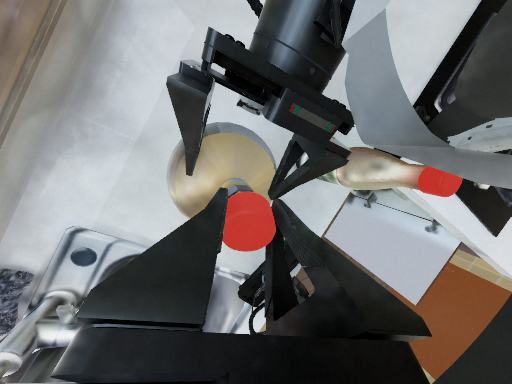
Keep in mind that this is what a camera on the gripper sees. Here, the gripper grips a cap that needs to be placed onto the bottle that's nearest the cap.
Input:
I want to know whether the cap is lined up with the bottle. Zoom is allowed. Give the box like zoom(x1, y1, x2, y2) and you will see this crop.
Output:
zoom(200, 160, 300, 260)
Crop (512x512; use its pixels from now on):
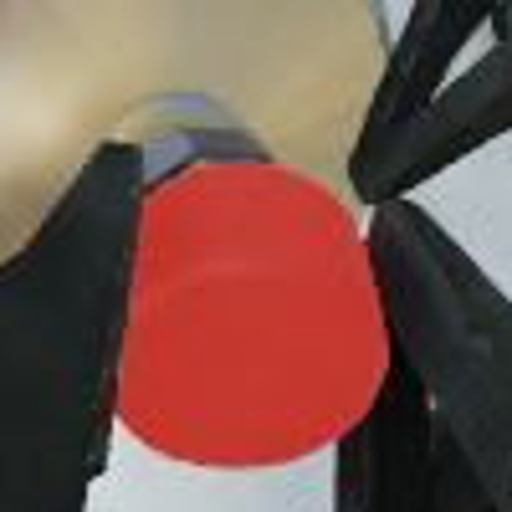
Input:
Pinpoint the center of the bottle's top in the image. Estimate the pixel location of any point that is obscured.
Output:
(221, 242)
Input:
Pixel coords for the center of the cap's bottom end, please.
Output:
(238, 263)
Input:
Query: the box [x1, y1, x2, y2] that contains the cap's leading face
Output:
[112, 156, 361, 355]
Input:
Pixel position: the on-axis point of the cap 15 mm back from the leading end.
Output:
(242, 344)
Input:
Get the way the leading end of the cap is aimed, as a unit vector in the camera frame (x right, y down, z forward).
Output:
[-0.08, -0.52, 0.85]
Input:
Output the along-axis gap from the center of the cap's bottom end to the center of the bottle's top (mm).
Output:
8
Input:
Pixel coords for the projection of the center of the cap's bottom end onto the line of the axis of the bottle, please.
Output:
(233, 262)
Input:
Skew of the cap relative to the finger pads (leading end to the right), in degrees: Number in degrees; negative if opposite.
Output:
+0.1
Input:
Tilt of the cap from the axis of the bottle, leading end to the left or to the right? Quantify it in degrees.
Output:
10.6° right
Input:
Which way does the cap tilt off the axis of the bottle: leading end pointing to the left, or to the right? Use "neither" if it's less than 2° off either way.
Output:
right
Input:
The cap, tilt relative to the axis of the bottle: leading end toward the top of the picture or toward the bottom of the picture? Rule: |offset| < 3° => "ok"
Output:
up
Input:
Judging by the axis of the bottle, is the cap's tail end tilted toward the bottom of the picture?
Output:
yes
